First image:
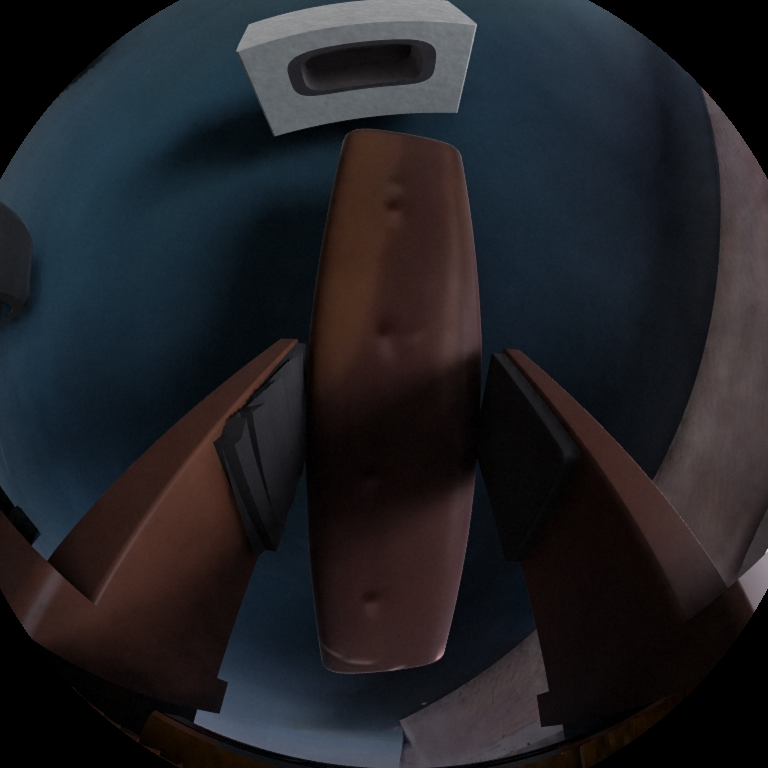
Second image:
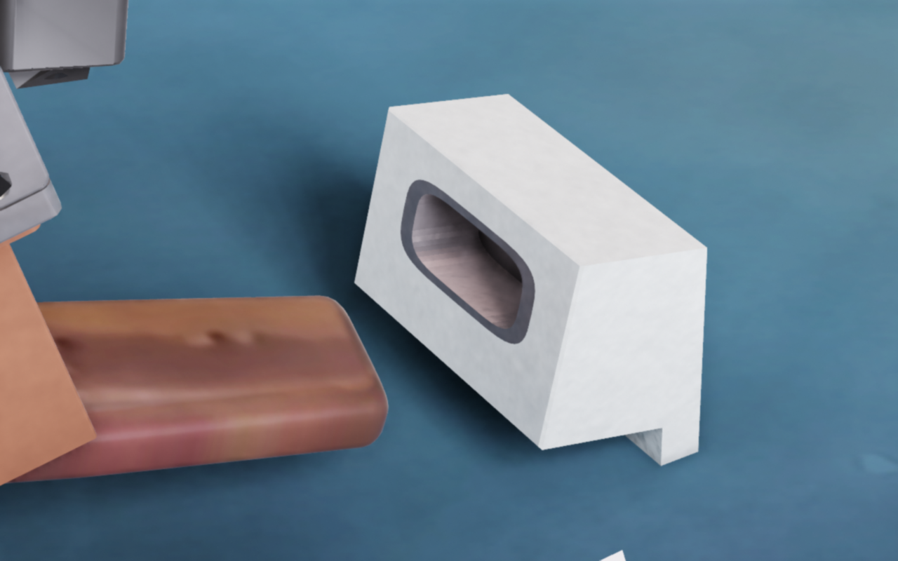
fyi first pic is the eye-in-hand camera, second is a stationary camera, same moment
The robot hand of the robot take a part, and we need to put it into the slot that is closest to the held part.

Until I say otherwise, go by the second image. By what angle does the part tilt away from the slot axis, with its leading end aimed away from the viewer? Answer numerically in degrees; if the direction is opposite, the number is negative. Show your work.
If it were straight, the part would be seen about 57° from end-on
It's seen about 68° from end-on
Its back end leans 68 - 57 = 11° away from the viewer, so its leading end points toward the viewer
Answer: -11
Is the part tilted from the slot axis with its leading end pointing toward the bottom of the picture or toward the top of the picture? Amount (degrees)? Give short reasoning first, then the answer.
Leading end at (363, 369)
50 mm back along its center line: (122, 384)
If it were straight, that would be at (144, 405)
The difference has a component of 23.3 px toward the top of the picture
At about 5.25 px/mm, that's 23.3 / 5.25 = 4.4 mm
Its back end leans asin(4.4 / 50) = 5° that way, so its leading end points toward the bottom of the picture
Answer: 5° down
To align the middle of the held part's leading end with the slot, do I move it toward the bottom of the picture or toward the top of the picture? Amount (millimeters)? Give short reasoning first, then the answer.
Leading end at (363, 369), slot at (466, 260)
Gap along the axis ≈ 26.2 mm
Pushed straight in, it lands at (471, 352)
Its miss has a component of 91.2 px toward the bottom of the picture
Scale that way ≈ 4.96 px/mm
Offset = 91.2 / 4.96 = 18.4 mm
Answer: 18.4 mm up
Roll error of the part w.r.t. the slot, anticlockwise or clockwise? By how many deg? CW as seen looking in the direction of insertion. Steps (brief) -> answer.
Across its leading end, its midline runs from (356, 392) to (370, 346)
Matched to the slot, that would run from (358, 396) to (368, 342)
So it's rolled about 11° clockwise
Answer: 11° clockwise
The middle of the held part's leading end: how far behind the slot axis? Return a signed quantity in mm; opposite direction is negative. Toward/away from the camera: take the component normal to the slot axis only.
+3.1
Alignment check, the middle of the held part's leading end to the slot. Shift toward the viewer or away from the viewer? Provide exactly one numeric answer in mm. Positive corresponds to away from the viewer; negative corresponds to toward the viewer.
-3.1
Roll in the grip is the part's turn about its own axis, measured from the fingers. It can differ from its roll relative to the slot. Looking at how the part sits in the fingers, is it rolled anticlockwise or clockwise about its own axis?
clockwise
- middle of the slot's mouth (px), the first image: (363, 66)
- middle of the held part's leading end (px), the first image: (402, 143)
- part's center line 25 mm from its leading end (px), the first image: (401, 204)
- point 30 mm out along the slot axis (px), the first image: (377, 111)
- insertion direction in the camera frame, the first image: [-0.16, -0.99, 0.04]
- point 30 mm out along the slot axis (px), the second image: (341, 278)
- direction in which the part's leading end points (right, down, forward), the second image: [0.91, -0.05, 0.41]
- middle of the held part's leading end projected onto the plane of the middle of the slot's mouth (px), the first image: (387, 101)
